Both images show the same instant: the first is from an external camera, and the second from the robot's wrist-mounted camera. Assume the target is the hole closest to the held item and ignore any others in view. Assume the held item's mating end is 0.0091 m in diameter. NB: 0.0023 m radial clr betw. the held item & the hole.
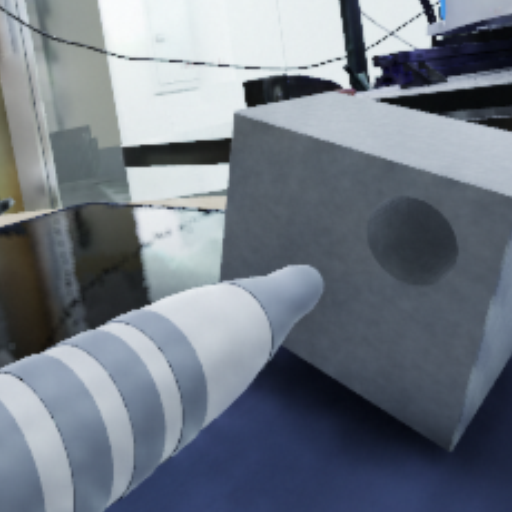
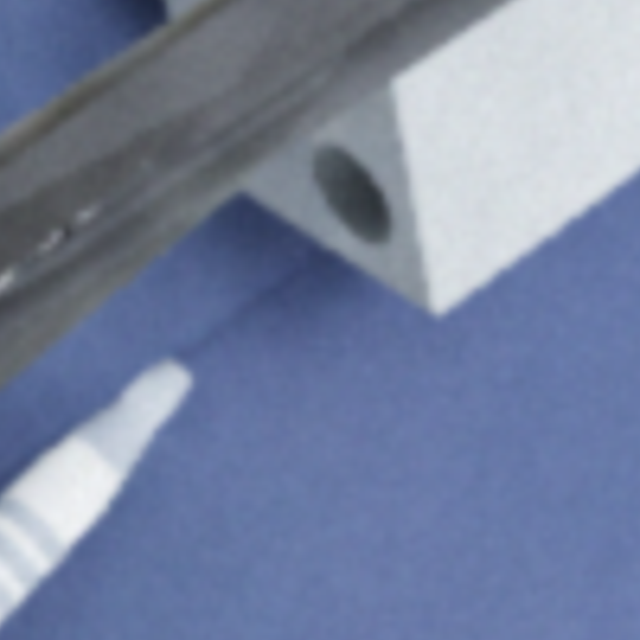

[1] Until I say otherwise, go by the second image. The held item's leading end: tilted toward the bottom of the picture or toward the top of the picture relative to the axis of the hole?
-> Up

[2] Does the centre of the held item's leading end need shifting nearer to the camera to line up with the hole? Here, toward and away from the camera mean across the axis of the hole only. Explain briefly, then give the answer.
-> The second image: leading end at [181, 367], hole at [351, 195]
The first image: leading end at [309, 281], hole at [409, 241]
Let g be the gap along the axis, d the offset away from the second image's camera, and s the offset downward in the second image
s ≈ 4.6 mm
In the second image it looks 25.3 mm out along the axis: 0.91 g + 0.41 d = 25.3
In the first image it looks -2.6 mm across the axis (down is positive): 0.99 d + 0.16 s = -2.6
Solving: g = 29.3 mm, d = -3.4 mm
So: No

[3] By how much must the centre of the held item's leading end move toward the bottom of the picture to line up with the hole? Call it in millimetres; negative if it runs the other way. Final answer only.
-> -4.6

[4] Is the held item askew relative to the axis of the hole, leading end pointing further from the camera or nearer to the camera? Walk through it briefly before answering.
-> If it were straight, the held item would be seen about 73° from end-on
It's seen about 71° from end-on
Its back end leans 73 - 71 = 2° nearer to the camera, so its leading end points further from the camera
So: Further
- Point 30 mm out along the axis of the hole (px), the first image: [292, 325]
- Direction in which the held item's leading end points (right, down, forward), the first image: [0.59, -0.05, 0.81]
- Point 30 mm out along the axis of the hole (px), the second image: [145, 342]
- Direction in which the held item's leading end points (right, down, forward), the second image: [0.68, -0.71, 0.18]
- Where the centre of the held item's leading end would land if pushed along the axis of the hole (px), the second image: [386, 221]
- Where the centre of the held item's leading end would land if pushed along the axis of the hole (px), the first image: [422, 208]

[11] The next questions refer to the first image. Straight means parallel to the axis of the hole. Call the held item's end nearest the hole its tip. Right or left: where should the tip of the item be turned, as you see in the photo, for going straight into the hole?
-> right

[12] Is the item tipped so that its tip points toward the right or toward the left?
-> Its tip points toward the left.

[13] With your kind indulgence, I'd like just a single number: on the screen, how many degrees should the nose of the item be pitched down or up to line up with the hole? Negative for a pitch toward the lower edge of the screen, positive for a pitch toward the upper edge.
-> +8°

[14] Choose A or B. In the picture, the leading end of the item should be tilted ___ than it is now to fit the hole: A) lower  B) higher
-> B
